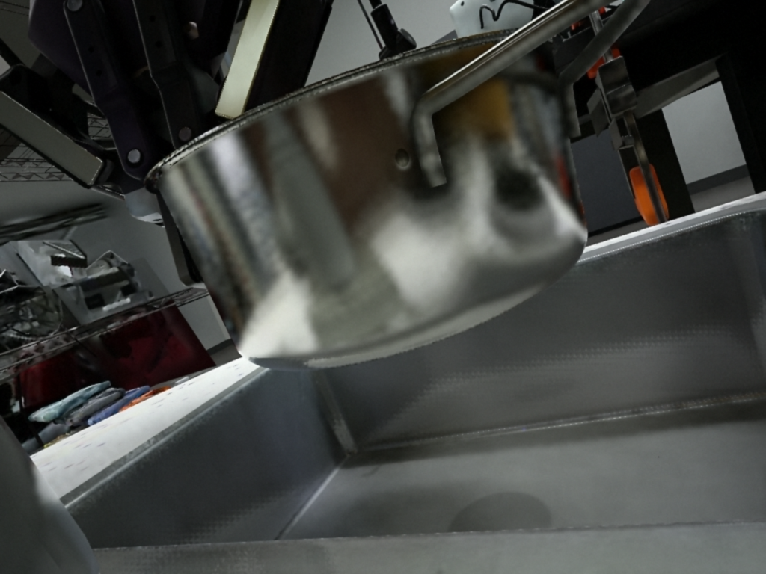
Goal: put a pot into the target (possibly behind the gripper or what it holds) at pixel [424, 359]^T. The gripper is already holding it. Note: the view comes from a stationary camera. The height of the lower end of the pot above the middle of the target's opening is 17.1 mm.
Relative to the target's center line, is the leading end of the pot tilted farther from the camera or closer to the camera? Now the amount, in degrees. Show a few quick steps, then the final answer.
If it were straight, the pot would be seen about 81° from end-on
It's seen about 77° from end-on
Its top leans 81 - 77 = 4° closer to the camera, so its leading end points farther from the camera
Final answer: farther, 4 degrees

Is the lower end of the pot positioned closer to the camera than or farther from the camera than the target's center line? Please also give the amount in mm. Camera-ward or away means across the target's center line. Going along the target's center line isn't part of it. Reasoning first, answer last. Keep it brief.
Leading end at x=411, y=303, target at x=424, y=359
Gap along the axis ≈ 17.1 mm
Pushed straight in, it lands at x=429, y=347
Its miss has a component of 8.3 px farther from the camera
Scale that way ≈ 0.81 px/mm
Offset = 8.3 / 0.81 = 10.2 mm
Final answer: farther, 10.2 mm

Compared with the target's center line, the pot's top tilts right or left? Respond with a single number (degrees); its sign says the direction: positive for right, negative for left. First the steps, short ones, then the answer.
Leading end at x=411, y=303
50 mm back along its center line: x=364, y=161
If it were straight, that would be at x=356, y=165
The difference has a component of 8.5 px right
At about 3.04 px/mm, that's 8.5 / 3.04 = 2.8 mm
Its top leans asin(2.8 / 50) = 3° that way, so its leading end points left
Final answer: 3

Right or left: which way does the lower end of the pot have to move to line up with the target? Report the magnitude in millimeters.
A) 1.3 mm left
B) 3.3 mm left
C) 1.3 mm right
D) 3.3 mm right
B

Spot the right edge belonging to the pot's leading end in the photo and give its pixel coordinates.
x=555, y=254

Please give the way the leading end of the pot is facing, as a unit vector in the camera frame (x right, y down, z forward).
[0.32, 0.93, 0.18]

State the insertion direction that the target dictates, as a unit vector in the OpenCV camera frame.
[0.38, 0.92, 0.11]

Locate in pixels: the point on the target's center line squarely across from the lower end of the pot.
x=404, y=311
